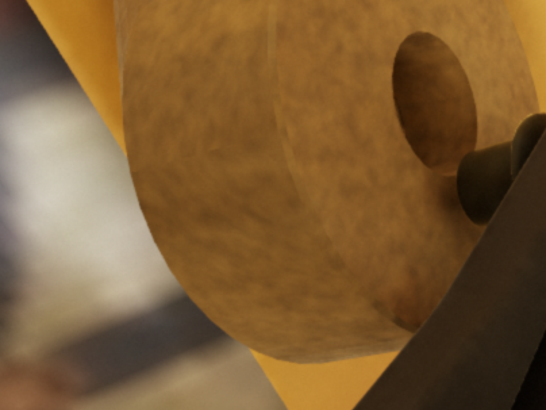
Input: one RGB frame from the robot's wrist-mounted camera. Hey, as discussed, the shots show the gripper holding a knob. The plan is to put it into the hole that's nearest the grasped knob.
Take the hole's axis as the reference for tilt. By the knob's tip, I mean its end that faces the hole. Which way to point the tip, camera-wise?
Toward the camera.
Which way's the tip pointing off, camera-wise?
Away from the camera.
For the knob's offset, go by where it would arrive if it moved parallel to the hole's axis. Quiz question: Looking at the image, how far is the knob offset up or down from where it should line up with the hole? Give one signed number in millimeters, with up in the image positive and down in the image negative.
-13 mm
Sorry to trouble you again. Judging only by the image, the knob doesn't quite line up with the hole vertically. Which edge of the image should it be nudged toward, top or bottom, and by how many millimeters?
Top, 13 mm
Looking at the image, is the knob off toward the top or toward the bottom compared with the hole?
It's off toward the bottom of the image.
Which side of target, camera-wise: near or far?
Near.
